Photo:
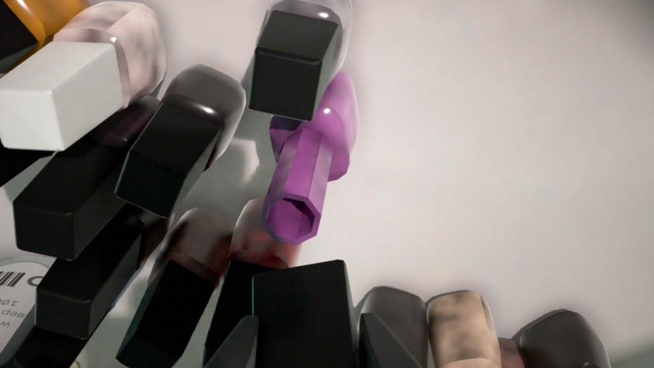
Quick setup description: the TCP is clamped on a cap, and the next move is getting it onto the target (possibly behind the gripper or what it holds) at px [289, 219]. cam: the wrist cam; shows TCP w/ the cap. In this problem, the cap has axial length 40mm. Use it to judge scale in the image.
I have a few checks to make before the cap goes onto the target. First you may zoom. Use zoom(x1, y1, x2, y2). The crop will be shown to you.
zoom(170, 48, 490, 368)
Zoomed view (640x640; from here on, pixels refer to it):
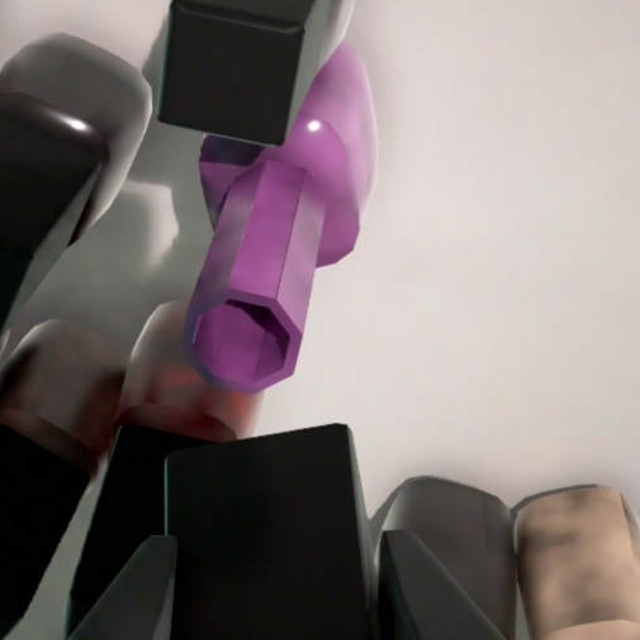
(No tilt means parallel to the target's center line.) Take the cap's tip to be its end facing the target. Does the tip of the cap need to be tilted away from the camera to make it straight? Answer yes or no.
no
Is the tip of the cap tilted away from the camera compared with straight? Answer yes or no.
yes
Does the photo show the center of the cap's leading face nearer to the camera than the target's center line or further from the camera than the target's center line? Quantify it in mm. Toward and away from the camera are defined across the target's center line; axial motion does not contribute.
5 mm further
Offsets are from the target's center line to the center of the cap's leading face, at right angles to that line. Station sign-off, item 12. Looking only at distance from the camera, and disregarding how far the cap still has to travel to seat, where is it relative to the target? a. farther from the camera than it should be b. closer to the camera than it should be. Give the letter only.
a
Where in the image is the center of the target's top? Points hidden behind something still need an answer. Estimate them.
(240, 342)
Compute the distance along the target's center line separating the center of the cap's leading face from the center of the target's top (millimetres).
22
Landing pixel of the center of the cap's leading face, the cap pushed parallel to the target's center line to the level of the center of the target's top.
(294, 390)
